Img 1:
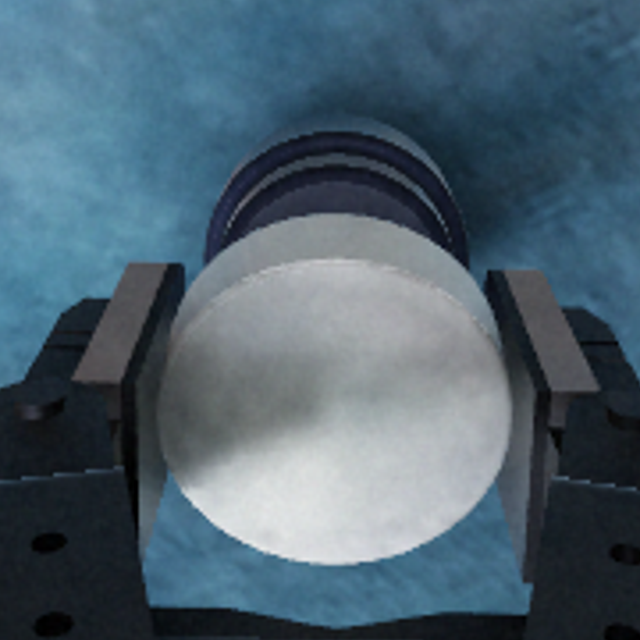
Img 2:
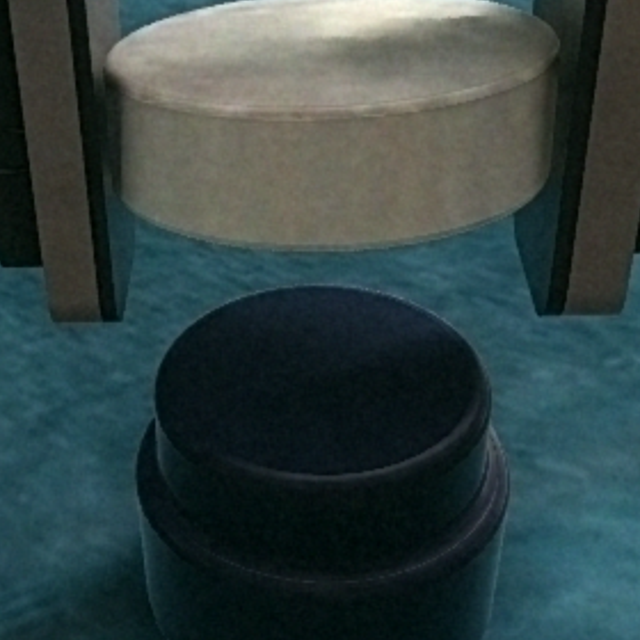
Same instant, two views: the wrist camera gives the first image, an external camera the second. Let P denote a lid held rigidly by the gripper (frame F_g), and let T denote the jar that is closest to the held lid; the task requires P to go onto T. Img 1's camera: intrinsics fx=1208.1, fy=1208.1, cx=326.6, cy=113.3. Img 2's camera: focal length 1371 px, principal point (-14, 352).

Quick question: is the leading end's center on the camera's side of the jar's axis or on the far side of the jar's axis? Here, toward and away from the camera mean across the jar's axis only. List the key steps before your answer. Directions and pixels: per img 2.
Img 2: leading end at (322, 170), jar at (318, 373)
Img 1: leading end at (334, 361), jar at (336, 288)
Let g be the gap along the axis, d the offset away from img 2's camera, and s the offset to the right in img 2
s ≈ 0.1 mm
In img 2 it looks 19.2 mm out along the axis: 0.77 g + 0.64 d = 19.2
In img 1 it looks 8.8 mm out along the axis: 0.3 g + 0.95 d - 0.05 s = 8.8
Solving: g = 23.4 mm, d = 1.9 mm
Answer: Far side

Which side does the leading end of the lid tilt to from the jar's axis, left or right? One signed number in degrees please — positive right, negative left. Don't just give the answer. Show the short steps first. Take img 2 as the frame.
Leading end at (322, 170)
10 mm back along its center line: (322, 67)
If it were straight, that would be at (324, 75)
The difference has a component of 1.3 px left
At about 11.3 px/mm, that's 1.3 / 11.3 = 0.1 mm
Its tail end leans asin(0.1 / 10) = 1° that way, so its leading end points right
Answer: 1

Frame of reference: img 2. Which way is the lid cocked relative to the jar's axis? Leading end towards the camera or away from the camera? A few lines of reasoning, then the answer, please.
Leading end at (322, 170)
10 mm back along its center line: (322, 67)
If it were straight, that would be at (324, 75)
The difference has a component of 10.2 px away from the camera
At about 5.16 px/mm, that's 10.2 / 5.16 = 2.0 mm
Its tail end leans asin(2.0 / 10) = 12° that way, so its leading end points towards the camera
Answer: Towards
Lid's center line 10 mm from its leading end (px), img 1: (334, 409)
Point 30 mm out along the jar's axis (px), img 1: (335, 366)
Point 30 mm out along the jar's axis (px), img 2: (322, 119)
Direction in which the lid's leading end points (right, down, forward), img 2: [0.11, 0.89, 0.45]
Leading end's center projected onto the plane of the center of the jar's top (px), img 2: (319, 361)
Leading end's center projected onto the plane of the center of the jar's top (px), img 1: (334, 301)
